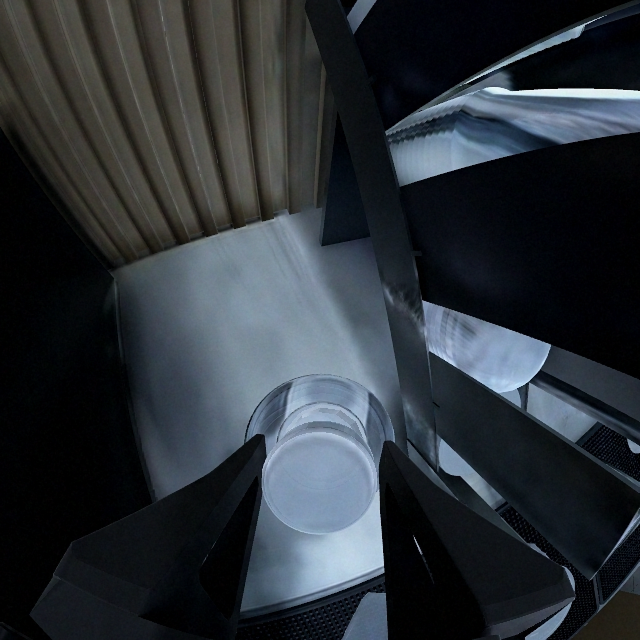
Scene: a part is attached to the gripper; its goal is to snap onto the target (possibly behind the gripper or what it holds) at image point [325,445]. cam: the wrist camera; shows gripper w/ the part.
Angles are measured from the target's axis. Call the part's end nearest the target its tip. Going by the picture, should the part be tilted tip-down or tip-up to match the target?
tip-down
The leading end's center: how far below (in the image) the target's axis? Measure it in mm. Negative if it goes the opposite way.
11.2
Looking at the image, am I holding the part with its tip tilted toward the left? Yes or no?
No
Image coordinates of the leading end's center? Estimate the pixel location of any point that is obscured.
(321, 472)
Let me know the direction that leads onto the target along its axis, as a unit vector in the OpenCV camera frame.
[-0.06, 0.39, 0.92]
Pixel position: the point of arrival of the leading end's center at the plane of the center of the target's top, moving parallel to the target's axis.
(319, 470)
